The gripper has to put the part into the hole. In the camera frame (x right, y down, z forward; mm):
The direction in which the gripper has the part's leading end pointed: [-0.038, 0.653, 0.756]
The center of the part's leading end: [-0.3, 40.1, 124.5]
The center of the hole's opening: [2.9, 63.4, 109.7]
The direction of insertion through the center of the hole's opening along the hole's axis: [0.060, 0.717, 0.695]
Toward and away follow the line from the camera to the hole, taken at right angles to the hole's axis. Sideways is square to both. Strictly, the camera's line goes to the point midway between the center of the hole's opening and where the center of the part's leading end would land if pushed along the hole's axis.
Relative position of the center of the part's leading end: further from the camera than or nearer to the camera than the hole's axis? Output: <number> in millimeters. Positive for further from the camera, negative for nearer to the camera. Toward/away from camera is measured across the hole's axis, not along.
+26.9
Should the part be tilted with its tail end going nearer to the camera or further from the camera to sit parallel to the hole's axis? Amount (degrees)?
Further, 6°
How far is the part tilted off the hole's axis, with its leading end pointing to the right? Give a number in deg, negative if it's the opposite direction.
-5
